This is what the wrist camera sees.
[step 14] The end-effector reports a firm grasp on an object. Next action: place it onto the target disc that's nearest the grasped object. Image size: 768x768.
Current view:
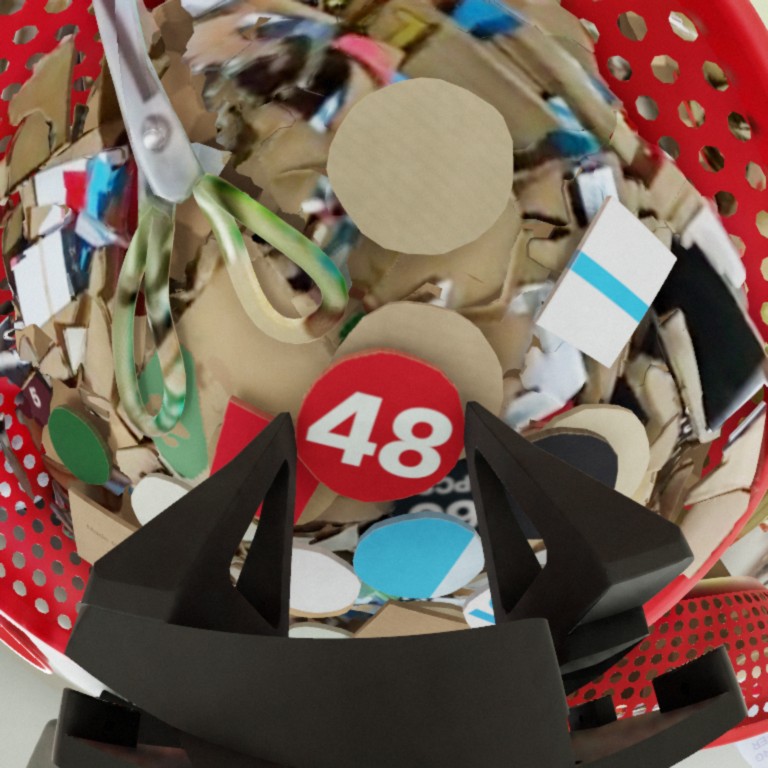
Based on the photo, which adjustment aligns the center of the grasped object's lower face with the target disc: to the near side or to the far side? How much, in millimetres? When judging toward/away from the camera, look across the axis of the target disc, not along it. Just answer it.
Near side, 10.4 mm
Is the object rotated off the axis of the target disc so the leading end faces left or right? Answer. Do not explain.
Left
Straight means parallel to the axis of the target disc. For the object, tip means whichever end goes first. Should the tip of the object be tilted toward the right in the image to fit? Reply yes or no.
yes
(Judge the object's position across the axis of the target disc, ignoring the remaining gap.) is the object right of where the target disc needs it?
no
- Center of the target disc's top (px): (416, 395)
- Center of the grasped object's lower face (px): (379, 430)
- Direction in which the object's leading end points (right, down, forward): [-0.05, -0.42, 0.91]
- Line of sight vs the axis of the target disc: 26 degrees
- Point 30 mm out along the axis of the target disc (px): (418, 447)
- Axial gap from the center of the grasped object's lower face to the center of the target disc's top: 5.9 mm
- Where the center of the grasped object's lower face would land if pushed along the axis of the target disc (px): (380, 421)
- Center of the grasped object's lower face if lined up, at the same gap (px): (416, 403)
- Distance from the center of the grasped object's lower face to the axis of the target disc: 15.4 mm
